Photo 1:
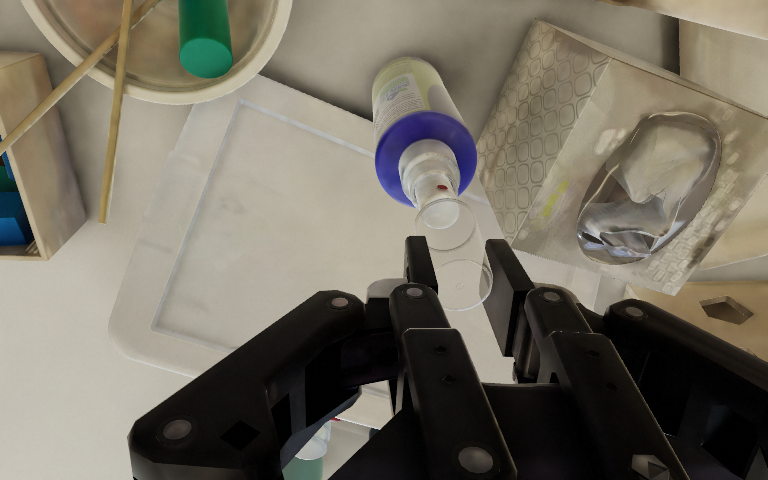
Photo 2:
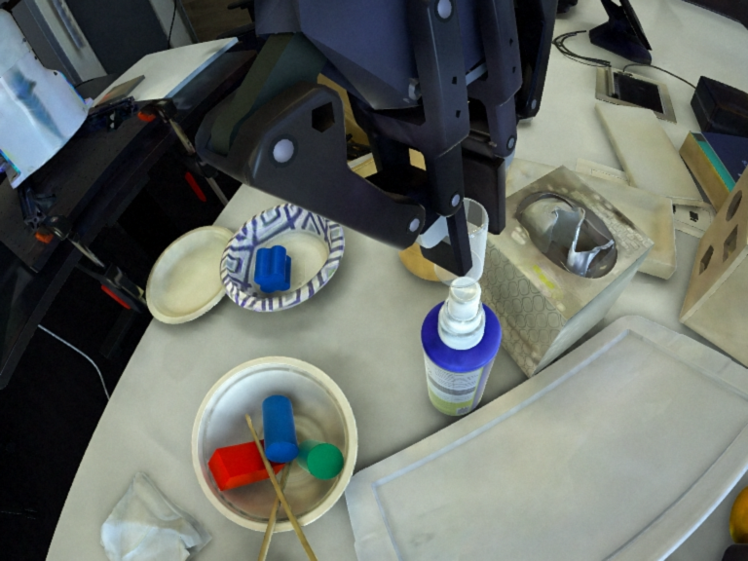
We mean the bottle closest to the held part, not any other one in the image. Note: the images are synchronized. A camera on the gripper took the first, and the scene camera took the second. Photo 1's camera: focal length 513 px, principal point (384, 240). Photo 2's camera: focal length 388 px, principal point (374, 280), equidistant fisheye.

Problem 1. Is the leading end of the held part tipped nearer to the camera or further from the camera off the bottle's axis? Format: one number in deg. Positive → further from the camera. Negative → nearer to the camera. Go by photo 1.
-1.7
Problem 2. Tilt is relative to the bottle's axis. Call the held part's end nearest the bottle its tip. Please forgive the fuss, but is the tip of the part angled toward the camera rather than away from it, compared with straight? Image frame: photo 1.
Yes
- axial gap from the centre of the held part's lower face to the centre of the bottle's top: 1.79 cm
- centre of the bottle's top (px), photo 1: (440, 212)
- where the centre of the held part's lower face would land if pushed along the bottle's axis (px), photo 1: (439, 204)
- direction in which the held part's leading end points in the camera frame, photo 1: [-0.02, -0.53, 0.85]
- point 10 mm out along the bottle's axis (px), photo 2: (465, 278)
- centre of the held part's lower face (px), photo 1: (445, 225)
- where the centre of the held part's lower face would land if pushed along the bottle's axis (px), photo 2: (458, 286)
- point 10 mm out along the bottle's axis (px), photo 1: (443, 224)
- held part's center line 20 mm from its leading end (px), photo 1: (452, 256)
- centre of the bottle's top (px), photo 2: (465, 288)
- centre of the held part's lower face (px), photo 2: (458, 266)
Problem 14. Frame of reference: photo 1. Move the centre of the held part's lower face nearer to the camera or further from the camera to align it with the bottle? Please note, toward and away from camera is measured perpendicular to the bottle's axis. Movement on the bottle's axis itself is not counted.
further
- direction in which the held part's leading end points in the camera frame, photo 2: [0.15, 0.50, 0.85]
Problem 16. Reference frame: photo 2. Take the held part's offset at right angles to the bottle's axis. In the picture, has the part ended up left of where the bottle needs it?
Yes
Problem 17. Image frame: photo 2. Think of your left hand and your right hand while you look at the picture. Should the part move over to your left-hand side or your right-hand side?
It should move over to the right-hand side.
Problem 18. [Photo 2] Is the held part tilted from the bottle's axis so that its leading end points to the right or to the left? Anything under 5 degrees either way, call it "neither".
neither
